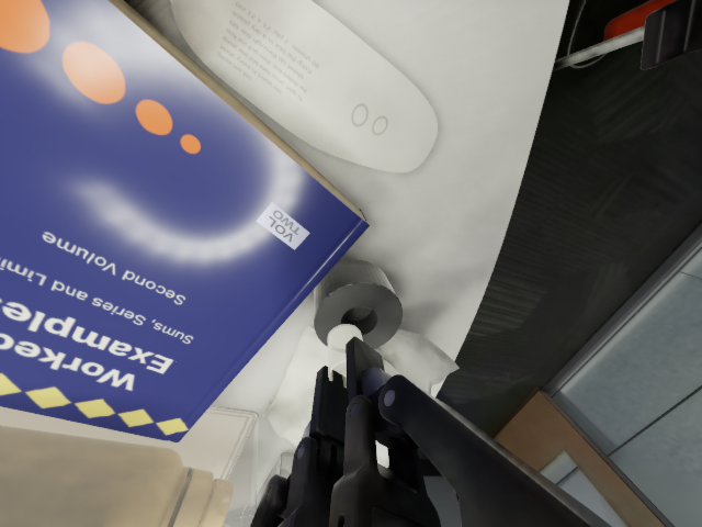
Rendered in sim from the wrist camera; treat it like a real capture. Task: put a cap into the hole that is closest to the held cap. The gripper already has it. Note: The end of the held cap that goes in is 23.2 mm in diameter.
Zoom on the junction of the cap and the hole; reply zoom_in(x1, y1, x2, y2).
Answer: zoom_in(270, 270, 410, 410)
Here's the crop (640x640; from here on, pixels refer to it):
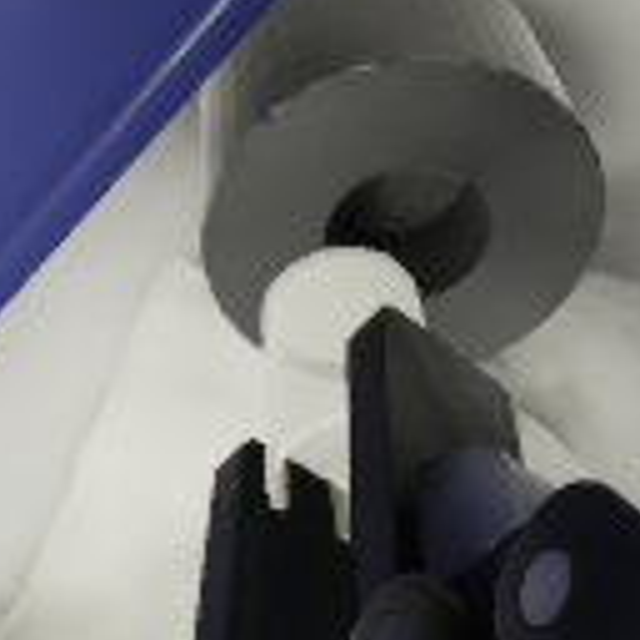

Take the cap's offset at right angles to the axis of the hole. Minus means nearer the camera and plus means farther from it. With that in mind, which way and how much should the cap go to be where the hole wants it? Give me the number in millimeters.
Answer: +4.9 mm

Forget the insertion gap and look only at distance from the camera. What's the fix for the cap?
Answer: Move it away from the camera.

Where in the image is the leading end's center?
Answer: [340, 304]

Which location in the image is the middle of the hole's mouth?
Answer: [408, 236]

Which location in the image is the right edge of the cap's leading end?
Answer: [416, 288]

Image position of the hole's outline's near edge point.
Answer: [395, 167]

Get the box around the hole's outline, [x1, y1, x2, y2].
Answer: [323, 165, 492, 302]

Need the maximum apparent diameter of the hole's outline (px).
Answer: 172

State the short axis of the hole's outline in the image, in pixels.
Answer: 133

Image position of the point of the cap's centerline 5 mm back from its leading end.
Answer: [343, 330]

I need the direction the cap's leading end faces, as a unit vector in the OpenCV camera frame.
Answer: [-0.12, -0.45, 0.89]

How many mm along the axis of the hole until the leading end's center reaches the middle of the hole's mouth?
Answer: 16.5 mm

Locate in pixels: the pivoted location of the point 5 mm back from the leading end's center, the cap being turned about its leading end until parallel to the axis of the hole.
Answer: [344, 330]

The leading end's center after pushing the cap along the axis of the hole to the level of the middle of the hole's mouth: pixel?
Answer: [328, 230]

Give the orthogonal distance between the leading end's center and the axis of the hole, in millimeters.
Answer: 13.4

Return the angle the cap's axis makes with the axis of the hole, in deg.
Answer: 1
